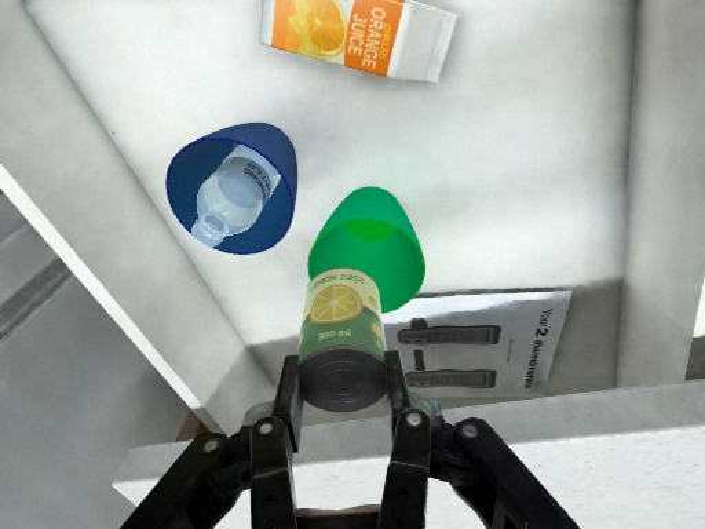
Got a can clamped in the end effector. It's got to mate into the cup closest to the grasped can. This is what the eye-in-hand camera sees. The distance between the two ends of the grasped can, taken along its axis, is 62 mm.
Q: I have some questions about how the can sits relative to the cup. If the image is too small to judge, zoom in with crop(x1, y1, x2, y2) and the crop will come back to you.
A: crop(210, 120, 570, 480)
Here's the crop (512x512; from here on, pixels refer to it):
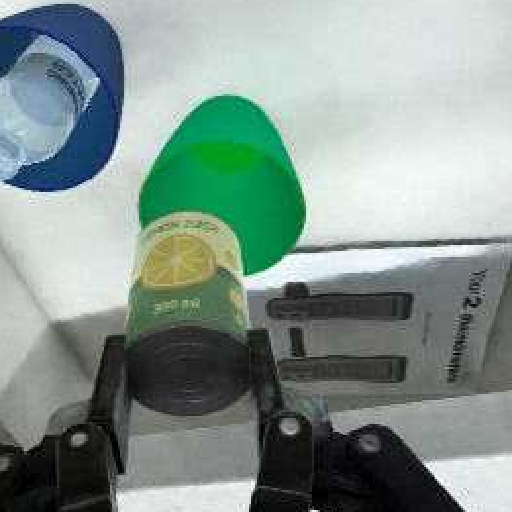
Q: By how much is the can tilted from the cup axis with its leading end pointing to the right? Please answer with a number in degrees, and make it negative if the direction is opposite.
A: -6
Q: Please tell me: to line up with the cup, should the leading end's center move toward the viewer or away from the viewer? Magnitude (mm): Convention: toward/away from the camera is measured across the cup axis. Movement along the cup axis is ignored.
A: 8 mm away
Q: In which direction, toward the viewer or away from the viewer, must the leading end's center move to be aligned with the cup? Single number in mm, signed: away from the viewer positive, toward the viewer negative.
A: 8
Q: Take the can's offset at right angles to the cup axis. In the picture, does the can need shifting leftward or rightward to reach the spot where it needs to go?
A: It needs shifting rightward.
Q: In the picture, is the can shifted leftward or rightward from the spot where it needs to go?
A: It's shifted leftward.
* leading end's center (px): (187,251)
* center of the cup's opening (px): (221,216)
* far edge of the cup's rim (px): (212,275)
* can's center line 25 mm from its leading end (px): (187,293)
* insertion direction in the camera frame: [0.08, -0.57, 0.82]
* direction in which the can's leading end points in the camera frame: [-0.02, -0.56, 0.83]
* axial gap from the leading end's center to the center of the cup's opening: 37 mm
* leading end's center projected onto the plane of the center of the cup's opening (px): (195,199)
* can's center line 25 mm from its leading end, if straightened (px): (180,294)
